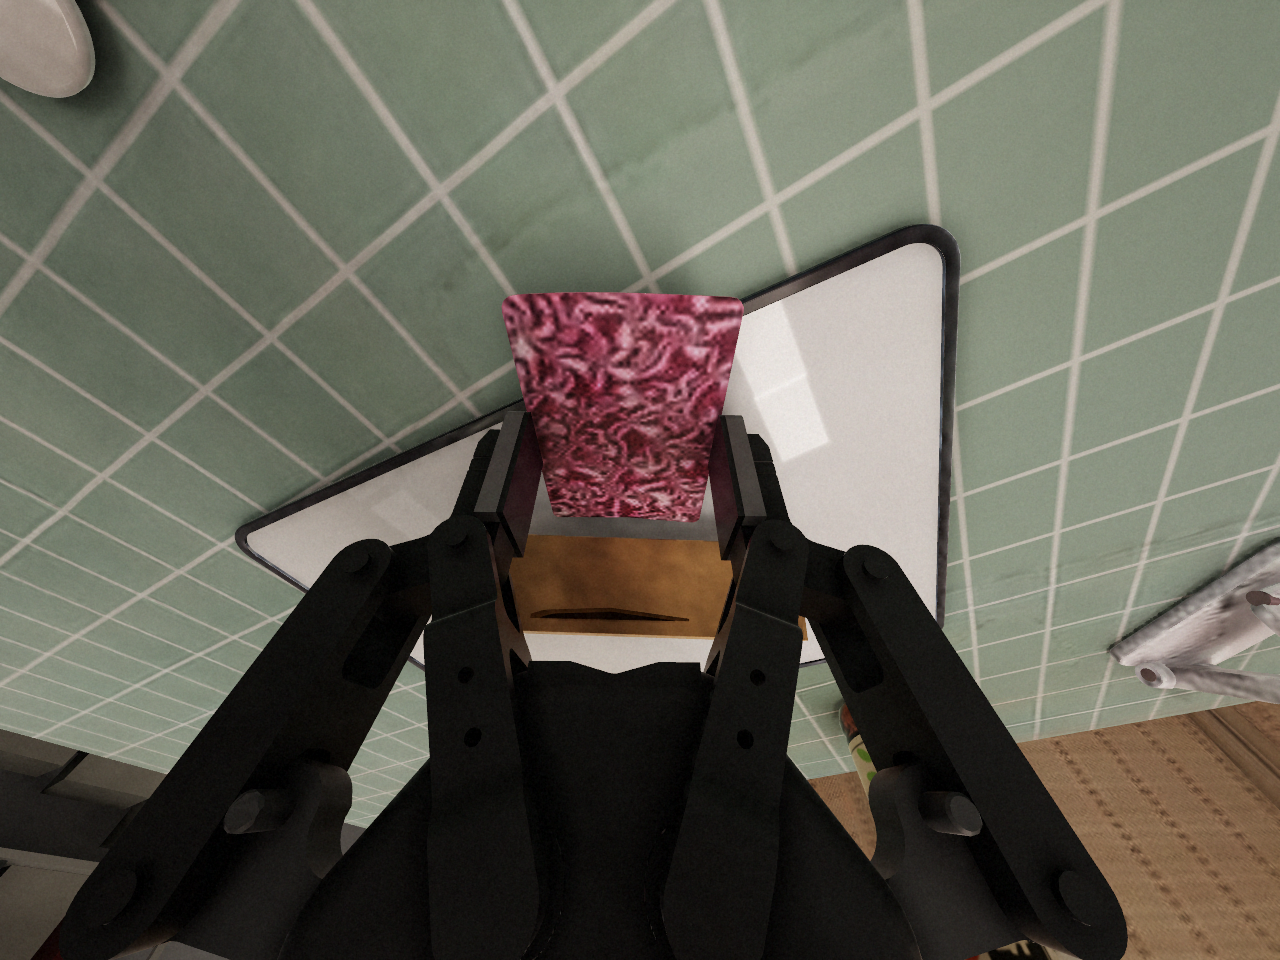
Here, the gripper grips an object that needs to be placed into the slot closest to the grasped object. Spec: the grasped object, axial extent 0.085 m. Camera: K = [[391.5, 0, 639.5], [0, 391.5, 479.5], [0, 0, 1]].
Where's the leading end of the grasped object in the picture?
(626, 518)

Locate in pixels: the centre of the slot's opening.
(610, 613)

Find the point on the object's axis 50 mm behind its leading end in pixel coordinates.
(625, 417)

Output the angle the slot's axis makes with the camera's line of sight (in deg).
6°

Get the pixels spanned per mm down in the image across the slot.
2.9

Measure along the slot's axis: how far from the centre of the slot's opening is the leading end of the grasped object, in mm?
Unclear from nearly end-on: about 3 to 19 mm. A side view would settle it.

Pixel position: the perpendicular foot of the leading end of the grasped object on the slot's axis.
(609, 612)

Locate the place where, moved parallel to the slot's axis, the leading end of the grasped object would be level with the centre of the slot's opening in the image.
(626, 523)

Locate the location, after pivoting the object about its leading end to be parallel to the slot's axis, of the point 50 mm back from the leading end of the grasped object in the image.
(625, 461)

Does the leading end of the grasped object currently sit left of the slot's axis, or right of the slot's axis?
right

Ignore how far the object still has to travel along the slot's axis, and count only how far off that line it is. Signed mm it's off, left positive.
-5.5 mm

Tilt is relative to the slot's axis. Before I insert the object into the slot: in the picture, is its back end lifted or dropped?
Lifted

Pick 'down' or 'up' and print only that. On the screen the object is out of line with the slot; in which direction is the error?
up

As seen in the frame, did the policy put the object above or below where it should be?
Above
